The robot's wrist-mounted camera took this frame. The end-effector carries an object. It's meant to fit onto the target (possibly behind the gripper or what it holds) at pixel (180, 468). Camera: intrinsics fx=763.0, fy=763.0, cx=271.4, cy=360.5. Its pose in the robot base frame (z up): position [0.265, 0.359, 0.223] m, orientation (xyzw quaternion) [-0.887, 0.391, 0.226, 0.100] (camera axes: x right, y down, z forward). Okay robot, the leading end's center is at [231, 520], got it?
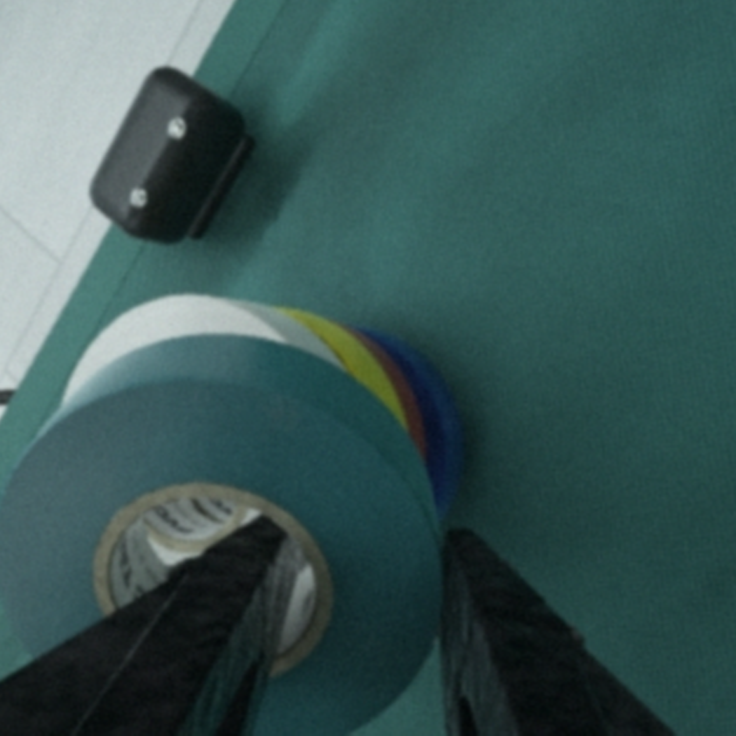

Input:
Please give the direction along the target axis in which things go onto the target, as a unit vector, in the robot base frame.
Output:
[0.00, 0.00, -1.00]
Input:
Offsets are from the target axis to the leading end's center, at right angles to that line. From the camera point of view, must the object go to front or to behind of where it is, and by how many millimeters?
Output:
To behind, 25 mm
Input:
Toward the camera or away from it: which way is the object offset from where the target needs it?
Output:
Toward
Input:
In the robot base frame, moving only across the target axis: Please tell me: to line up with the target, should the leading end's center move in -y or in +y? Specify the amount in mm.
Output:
+y, 23 mm
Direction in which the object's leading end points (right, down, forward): [0.11, -0.36, 0.93]
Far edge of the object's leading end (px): [67, 582]
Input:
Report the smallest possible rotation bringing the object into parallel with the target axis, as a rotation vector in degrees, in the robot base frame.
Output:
[-30, 2, 0]
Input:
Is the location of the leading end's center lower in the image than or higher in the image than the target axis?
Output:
Lower
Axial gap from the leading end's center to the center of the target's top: 24 mm
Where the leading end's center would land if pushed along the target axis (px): [292, 499]
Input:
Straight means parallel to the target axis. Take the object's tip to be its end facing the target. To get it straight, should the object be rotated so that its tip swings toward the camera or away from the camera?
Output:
Toward the camera
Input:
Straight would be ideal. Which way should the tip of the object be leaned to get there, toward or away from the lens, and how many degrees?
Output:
Toward the lens, 15°
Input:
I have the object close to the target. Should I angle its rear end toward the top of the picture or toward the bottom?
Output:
Top
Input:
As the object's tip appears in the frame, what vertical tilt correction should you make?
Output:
Tip tilted down
